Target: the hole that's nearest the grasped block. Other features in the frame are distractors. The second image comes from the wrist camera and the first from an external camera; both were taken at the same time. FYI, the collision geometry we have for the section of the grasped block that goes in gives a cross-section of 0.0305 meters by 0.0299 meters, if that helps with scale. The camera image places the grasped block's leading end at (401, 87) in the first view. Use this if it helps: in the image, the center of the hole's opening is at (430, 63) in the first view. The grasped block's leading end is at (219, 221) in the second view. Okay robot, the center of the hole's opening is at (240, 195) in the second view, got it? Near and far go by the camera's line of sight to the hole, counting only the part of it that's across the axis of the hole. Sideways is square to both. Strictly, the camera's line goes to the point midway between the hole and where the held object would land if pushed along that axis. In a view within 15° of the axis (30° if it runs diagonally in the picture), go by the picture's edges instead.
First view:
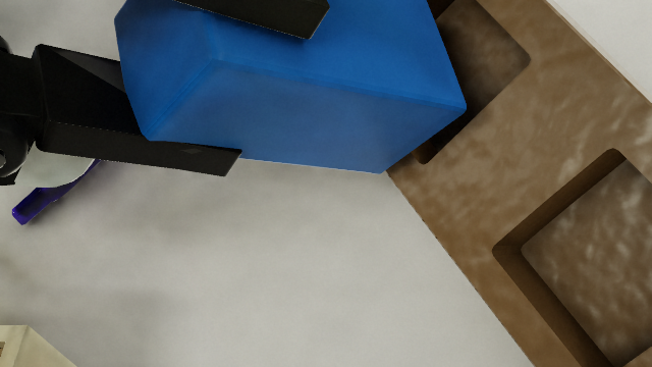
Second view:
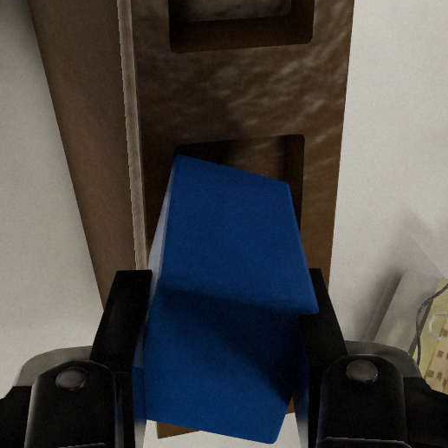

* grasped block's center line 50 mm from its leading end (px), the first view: (207, 46)
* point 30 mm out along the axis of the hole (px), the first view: (362, 34)
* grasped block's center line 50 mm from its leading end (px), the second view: (218, 333)
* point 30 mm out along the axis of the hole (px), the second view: (270, 268)
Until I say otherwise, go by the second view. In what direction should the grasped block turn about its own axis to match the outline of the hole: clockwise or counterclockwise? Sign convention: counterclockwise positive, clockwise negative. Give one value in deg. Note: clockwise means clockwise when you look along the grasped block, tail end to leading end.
15.8
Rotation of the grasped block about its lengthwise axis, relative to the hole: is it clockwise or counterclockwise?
clockwise
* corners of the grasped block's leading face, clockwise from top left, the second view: (175, 152), (292, 181), (259, 285), (147, 260)
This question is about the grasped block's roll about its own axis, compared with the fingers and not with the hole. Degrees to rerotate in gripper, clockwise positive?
-14.9°
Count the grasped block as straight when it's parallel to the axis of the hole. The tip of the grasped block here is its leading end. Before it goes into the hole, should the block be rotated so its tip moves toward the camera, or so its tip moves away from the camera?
It should be rotated so its tip moves toward the camera.
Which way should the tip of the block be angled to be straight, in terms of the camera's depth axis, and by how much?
Toward the camera, 14.7°
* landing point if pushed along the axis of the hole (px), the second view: (213, 206)
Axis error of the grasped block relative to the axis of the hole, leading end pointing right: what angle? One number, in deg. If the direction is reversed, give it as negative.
7.9
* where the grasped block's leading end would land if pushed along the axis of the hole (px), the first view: (415, 92)
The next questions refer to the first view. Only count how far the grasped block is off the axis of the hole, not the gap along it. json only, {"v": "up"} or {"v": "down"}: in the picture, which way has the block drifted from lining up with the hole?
{"v": "down"}
